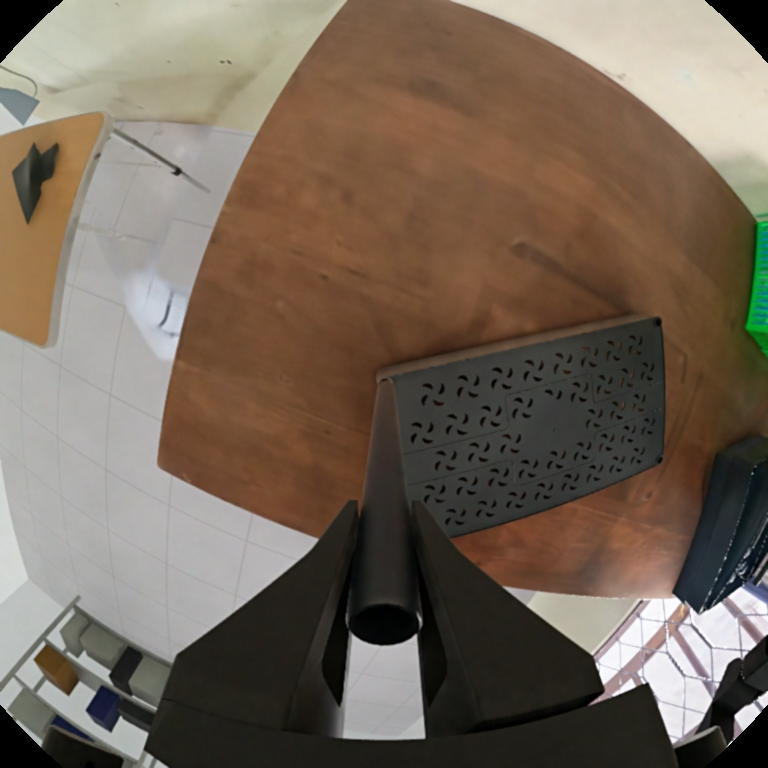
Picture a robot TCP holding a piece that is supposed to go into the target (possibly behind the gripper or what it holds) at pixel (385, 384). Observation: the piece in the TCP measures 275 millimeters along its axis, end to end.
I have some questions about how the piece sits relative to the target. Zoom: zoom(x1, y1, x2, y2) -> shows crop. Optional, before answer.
zoom(330, 330, 430, 430)
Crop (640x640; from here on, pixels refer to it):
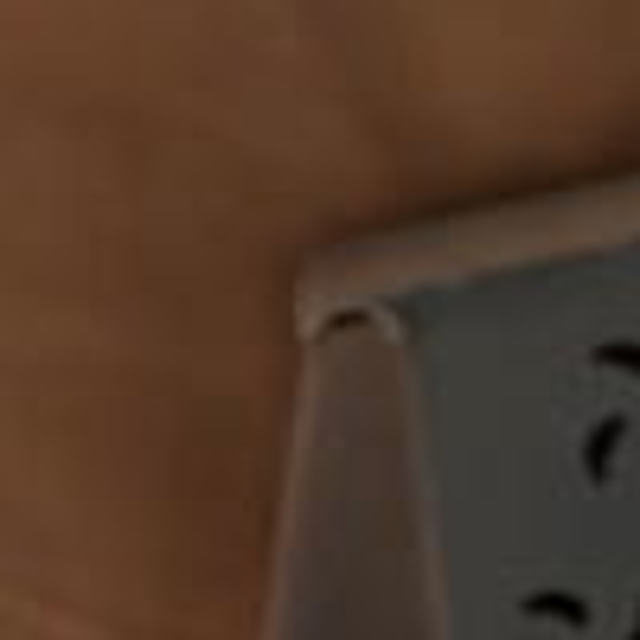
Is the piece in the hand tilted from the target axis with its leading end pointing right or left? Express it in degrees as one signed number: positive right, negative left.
1
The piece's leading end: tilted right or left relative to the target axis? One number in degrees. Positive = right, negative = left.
1
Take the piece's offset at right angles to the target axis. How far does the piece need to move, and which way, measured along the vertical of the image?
4.3 mm toward the bottom
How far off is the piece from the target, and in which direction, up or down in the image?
4.3 mm up
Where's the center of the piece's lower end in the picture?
[358, 363]
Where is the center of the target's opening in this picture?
[352, 350]
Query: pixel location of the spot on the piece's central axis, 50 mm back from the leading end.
[357, 434]
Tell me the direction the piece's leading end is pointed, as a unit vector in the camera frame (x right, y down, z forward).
[0.01, -0.17, 0.99]
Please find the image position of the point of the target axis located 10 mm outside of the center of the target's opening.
[353, 362]
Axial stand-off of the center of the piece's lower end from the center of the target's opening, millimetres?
Hard to tell from nearly end-on: about 11 to 48 mm. A side view would help.
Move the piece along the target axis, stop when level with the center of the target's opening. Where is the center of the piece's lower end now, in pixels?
[353, 325]
